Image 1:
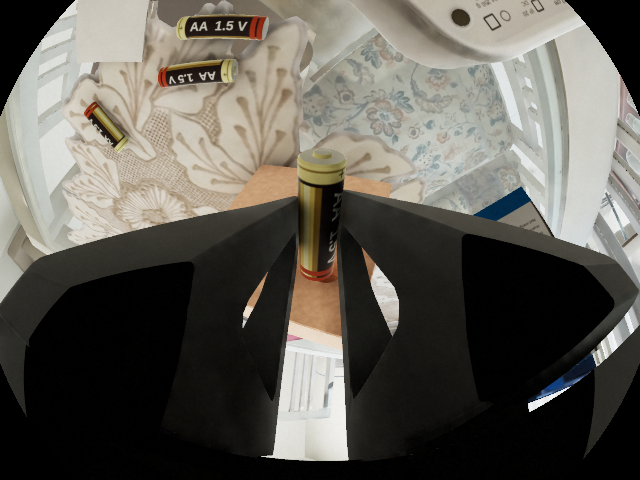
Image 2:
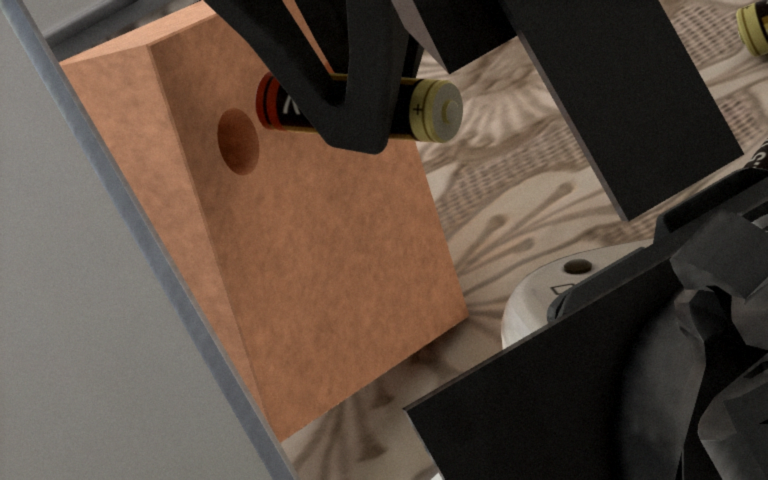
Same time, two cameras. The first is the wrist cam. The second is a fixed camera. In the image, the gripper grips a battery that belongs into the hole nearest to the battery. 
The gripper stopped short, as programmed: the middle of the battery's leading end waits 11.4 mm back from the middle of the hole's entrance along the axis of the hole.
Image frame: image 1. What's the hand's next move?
Tilt the battery's tail end 8.6 deg to the left and 10.7 deg nearer to the camera, pivoting on its leading end. Move the battery 4.7 mm to the right and 6.3 mm further from the camera. Then guide it straight in.
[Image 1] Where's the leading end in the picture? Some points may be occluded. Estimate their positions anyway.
(316, 268)
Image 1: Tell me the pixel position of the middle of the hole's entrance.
(326, 267)
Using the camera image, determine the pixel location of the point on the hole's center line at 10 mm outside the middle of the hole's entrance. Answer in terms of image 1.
(325, 256)
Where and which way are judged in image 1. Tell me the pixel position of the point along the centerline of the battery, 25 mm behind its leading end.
(318, 221)
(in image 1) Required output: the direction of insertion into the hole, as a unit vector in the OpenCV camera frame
[0.08, 0.59, 0.81]
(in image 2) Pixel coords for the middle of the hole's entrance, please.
(238, 141)
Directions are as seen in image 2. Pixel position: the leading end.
(270, 100)
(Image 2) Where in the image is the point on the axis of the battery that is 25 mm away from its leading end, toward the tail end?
(359, 106)
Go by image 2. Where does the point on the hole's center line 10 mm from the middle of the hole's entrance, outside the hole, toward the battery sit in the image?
(272, 134)
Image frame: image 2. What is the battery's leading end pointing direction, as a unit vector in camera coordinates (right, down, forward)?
[-0.83, -0.08, 0.54]
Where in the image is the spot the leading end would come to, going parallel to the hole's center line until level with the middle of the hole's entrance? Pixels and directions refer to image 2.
(231, 108)
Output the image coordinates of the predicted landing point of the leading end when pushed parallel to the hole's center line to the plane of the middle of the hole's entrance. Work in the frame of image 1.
(318, 280)
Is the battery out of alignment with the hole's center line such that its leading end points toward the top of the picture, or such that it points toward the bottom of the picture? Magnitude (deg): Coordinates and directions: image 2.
13.7 deg up
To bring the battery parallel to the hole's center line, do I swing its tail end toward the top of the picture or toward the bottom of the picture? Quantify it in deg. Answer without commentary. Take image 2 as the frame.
13.7 deg up
